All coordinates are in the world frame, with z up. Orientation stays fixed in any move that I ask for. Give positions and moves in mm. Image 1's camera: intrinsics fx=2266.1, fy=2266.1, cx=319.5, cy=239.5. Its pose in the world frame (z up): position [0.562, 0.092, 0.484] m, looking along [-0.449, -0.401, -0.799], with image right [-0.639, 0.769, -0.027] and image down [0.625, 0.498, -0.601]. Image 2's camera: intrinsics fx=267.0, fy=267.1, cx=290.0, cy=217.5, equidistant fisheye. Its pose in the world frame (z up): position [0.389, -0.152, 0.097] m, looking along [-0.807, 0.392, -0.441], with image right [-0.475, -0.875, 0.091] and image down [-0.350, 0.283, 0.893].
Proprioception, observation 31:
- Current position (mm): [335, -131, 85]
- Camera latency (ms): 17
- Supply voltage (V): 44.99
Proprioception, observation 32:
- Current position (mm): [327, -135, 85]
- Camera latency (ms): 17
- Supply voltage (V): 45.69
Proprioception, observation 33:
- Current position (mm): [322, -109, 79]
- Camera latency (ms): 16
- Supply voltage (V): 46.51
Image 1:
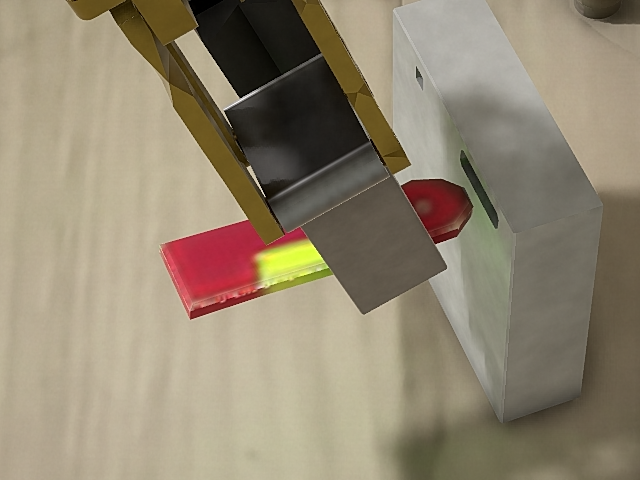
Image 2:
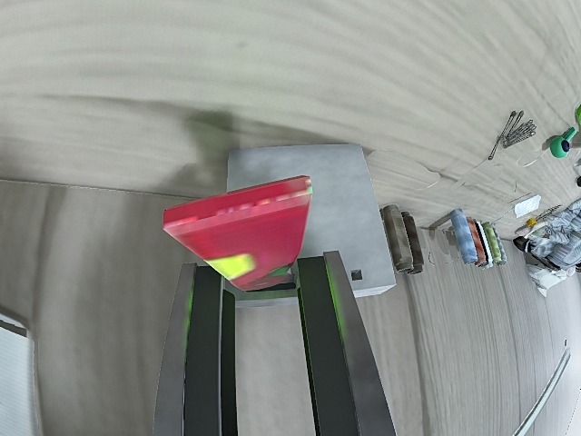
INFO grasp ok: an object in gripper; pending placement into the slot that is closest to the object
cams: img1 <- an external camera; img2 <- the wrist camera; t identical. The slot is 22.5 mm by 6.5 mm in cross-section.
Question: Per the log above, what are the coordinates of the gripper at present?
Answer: [322, -109, 79]
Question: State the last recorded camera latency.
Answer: 16 ms
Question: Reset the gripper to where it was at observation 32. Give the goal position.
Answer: [327, -135, 85]
